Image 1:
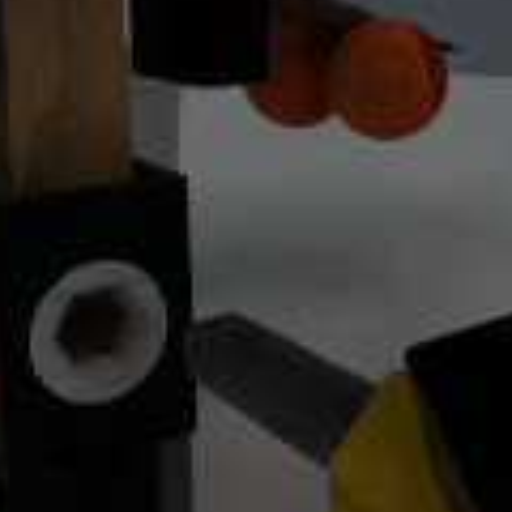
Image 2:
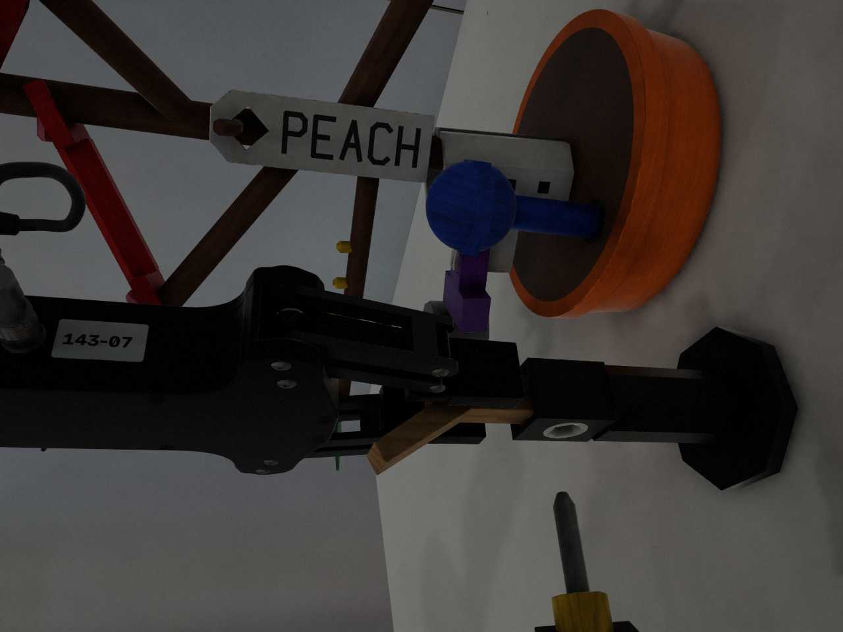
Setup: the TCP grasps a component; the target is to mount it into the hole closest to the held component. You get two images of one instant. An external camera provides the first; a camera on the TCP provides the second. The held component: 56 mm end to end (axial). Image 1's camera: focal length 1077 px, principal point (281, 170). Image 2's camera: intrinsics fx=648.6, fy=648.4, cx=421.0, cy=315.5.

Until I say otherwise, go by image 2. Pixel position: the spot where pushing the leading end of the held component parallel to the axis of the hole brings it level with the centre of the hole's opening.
(550, 429)
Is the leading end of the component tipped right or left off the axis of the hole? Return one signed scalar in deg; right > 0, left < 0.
1
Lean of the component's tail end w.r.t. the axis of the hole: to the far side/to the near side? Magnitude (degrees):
0°
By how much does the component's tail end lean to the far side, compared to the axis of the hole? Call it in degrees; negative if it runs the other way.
0
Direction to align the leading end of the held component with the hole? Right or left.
Right
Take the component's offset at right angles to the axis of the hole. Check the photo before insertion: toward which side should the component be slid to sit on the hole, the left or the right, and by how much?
The right, 4.4 mm
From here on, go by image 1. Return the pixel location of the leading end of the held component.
(199, 337)
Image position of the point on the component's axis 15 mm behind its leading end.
(302, 399)
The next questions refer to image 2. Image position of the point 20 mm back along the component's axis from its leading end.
(573, 563)
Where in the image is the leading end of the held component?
(561, 492)
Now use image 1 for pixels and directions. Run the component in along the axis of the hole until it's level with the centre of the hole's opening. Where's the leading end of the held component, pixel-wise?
(103, 277)
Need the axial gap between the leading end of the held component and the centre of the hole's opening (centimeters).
1.96 cm
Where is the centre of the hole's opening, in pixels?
(100, 332)
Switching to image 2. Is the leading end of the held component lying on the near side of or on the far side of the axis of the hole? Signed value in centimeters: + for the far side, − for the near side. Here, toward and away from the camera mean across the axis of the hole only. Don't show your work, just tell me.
-0.31
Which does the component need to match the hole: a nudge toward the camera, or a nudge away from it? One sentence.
It needs a nudge away from the camera.
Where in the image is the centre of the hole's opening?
(565, 430)
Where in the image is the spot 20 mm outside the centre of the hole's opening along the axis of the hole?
(577, 494)
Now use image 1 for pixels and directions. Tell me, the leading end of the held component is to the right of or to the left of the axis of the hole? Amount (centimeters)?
Right, 0.04 cm
